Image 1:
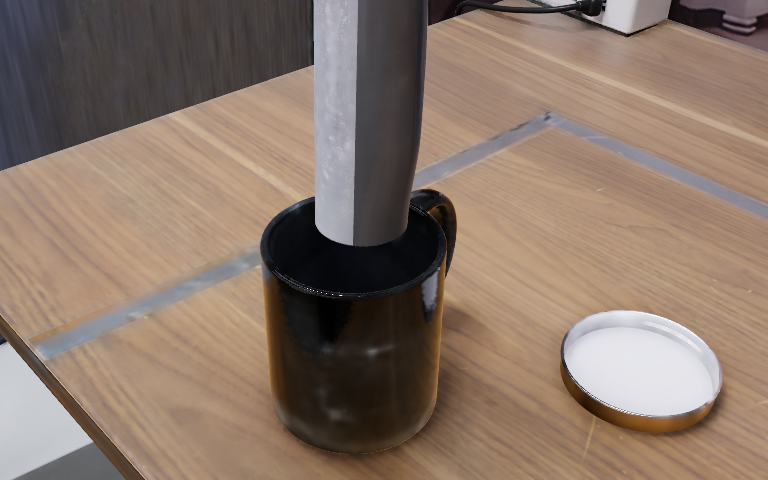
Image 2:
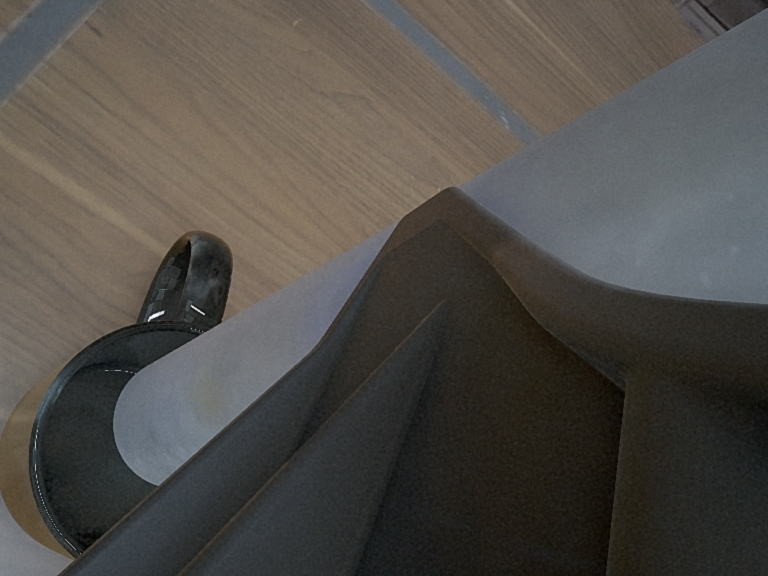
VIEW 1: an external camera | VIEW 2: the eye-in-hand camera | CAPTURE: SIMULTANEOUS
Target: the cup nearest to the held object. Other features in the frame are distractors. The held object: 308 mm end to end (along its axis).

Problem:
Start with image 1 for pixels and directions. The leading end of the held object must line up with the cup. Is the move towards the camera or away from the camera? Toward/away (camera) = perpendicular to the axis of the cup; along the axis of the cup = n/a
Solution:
Towards
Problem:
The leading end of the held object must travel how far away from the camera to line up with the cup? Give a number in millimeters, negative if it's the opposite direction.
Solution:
-7
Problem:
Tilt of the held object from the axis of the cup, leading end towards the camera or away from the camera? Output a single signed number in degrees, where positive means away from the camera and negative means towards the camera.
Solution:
-2
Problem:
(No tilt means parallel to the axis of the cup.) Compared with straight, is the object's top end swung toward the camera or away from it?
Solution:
The top end is swung away from the camera.
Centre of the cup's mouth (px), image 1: (353,239)
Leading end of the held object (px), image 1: (361,222)
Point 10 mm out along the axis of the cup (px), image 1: (353,222)
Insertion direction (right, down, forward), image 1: [-0.02, 0.82, 0.57]
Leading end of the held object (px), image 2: (179,421)
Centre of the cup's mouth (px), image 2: (171,446)
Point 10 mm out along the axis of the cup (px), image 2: (180,445)
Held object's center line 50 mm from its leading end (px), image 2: (233,405)
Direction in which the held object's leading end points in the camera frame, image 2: [-0.55, 0.25, 0.80]
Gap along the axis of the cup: 5 mm
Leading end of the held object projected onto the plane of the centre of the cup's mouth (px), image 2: (175,422)
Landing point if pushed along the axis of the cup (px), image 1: (361,230)
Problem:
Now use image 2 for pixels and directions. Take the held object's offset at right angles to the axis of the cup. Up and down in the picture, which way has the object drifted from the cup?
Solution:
Up
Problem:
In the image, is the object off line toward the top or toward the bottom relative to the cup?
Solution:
Toward the top
